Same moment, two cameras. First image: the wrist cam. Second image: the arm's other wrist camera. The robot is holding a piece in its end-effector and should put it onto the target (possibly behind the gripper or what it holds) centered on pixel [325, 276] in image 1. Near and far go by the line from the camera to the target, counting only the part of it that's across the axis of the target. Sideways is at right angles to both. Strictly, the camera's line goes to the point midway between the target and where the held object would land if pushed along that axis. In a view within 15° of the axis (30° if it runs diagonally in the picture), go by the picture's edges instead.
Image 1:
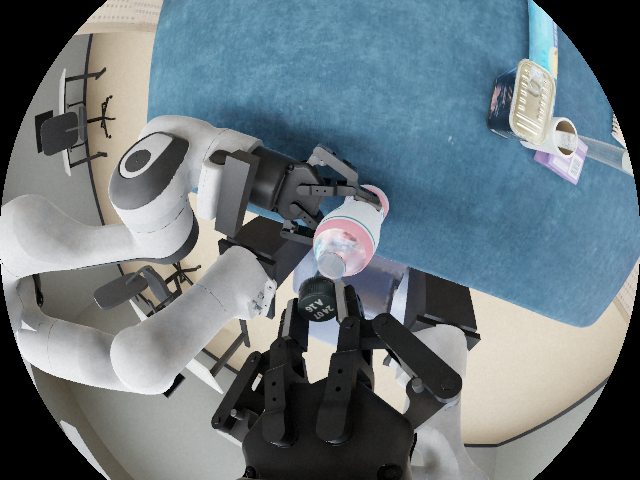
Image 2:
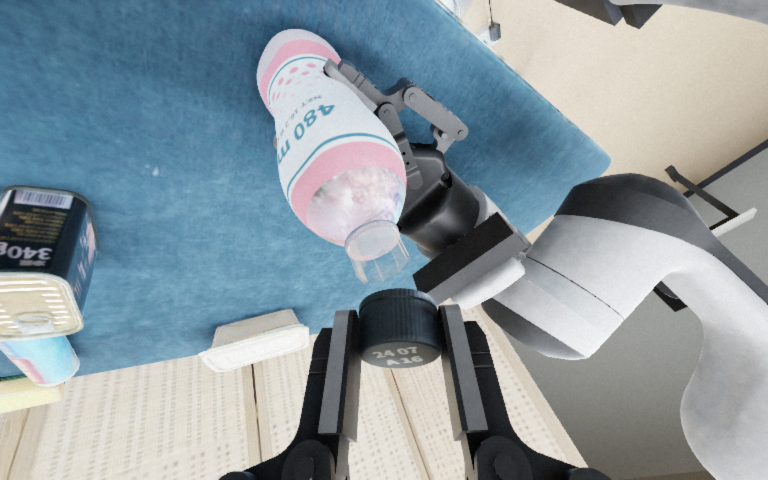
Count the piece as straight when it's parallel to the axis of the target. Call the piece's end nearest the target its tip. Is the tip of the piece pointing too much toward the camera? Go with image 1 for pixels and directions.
No

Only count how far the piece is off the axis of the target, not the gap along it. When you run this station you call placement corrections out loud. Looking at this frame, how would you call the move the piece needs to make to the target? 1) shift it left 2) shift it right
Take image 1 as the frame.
1

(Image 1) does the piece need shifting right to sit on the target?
no

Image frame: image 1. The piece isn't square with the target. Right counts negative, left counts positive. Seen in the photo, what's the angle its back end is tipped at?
-20°
